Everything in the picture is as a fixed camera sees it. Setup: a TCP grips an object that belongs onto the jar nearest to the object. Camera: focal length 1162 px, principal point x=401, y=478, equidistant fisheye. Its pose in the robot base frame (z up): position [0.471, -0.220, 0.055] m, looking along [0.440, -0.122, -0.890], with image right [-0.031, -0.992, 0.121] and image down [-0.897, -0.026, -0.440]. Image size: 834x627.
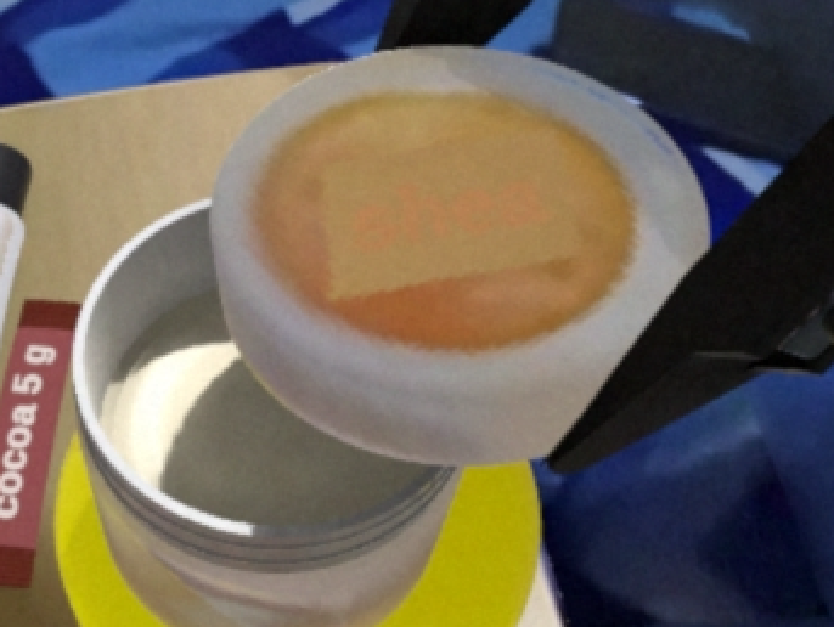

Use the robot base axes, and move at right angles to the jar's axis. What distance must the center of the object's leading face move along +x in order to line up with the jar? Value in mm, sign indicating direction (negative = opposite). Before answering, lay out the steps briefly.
Move right ≈ -24.0 mm, along [-0.15, -0.99, 0.00]
Move farther from the camera ≈ -11.1 mm, along [0.99, -0.15, 0.00]
x: -24.0 × -0.15 + -11.1 × 0.99 = -7.4 mm
Final answer: -7.4

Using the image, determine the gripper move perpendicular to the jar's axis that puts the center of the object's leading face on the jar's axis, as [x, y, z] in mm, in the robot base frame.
[-7.3, 25.4, 0.0]

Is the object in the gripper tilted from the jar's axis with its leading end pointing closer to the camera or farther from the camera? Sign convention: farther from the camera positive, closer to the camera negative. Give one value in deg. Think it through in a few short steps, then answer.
Leading end at x=456, y=269
10 mm back along its center line: x=460, y=221
If it were straight, that would be at x=468, y=227
The difference has a component of 4.7 px farther from the camera
At about 5.46 px/mm, that's 4.7 / 5.46 = 0.9 mm
Its top leans asin(0.9 / 10) = 5° that way, so its leading end points closer to the camera
Final answer: -5

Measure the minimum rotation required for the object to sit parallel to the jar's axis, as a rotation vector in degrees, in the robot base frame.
[6, -6, 0]

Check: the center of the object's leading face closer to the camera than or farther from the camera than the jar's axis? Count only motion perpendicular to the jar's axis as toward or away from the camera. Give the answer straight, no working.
Farther

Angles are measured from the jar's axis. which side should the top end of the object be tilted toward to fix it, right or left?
right

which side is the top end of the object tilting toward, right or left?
left

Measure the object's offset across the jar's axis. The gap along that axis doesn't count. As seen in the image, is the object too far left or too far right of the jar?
Too far right

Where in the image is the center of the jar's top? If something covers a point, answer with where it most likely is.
x=278, y=346

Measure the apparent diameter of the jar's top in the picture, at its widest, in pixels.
411 px

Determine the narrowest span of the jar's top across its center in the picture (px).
347 px

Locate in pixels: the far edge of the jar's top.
x=312, y=191

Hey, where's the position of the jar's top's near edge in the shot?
x=240, y=535

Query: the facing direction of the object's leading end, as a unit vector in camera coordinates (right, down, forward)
[-0.01, 0.53, 0.85]

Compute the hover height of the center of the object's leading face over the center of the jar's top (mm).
11.4 mm

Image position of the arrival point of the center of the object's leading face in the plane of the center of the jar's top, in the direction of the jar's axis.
x=444, y=312
